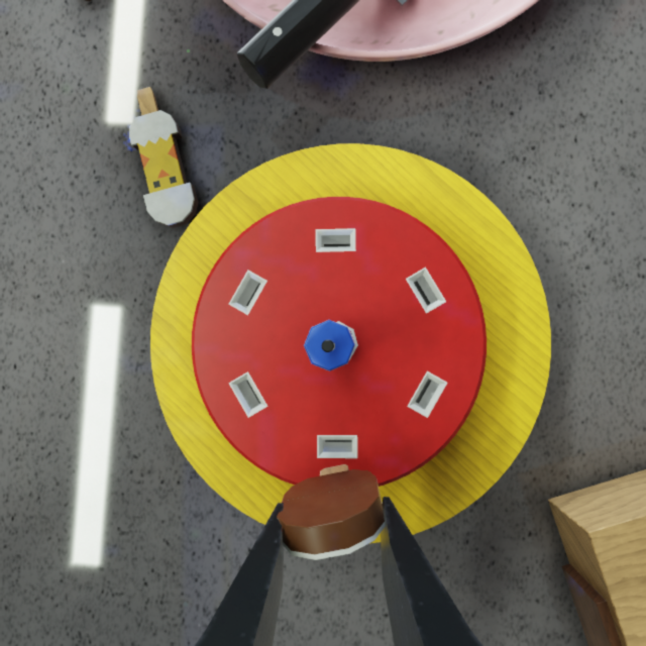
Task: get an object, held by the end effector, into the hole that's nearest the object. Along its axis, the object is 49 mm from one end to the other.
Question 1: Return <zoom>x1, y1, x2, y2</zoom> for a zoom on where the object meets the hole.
<zoom>270, 400, 390, 520</zoom>
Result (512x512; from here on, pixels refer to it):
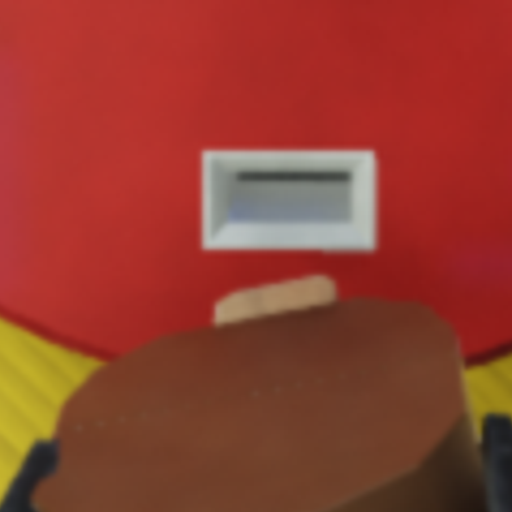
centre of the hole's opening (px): [289, 200]
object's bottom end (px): [280, 291]
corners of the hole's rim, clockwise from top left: [216, 163], [361, 164], [362, 237], [216, 236]
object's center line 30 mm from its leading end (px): [266, 455]
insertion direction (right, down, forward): [0.06, 0.03, 1.00]
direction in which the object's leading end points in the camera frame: [0.05, -0.05, 1.00]
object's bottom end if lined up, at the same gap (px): [284, 231]
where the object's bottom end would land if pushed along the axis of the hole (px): [284, 257]

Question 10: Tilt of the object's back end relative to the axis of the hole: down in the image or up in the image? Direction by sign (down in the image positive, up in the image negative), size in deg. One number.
5

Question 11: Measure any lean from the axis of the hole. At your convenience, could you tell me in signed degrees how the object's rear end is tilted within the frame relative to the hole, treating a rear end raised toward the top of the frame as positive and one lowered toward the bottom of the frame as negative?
-5°

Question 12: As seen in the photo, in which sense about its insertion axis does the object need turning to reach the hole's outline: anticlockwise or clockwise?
clockwise

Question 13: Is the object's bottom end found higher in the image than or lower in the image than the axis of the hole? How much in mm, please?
lower, 4.6 mm

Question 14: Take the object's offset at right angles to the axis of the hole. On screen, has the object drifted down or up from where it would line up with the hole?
Down
